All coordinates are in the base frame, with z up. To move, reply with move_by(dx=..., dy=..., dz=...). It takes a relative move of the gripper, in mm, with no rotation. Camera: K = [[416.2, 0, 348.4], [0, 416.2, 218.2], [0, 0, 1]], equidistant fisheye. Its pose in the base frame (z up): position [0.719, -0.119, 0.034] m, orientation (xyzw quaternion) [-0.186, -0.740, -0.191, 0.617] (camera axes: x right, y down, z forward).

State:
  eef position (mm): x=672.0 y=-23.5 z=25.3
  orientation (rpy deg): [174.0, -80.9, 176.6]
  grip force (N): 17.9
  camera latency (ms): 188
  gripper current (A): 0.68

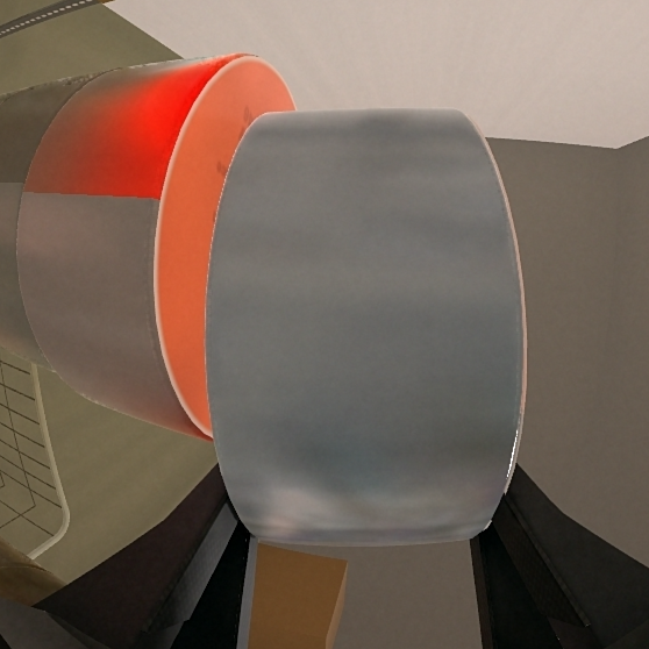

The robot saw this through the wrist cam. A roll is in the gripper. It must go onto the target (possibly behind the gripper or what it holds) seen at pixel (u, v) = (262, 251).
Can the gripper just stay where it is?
move_by(dx=0.0, dy=0.0, dz=0.0)
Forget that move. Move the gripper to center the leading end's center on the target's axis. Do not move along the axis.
move_by(dx=-22.4, dy=-11.8, dz=0.0)
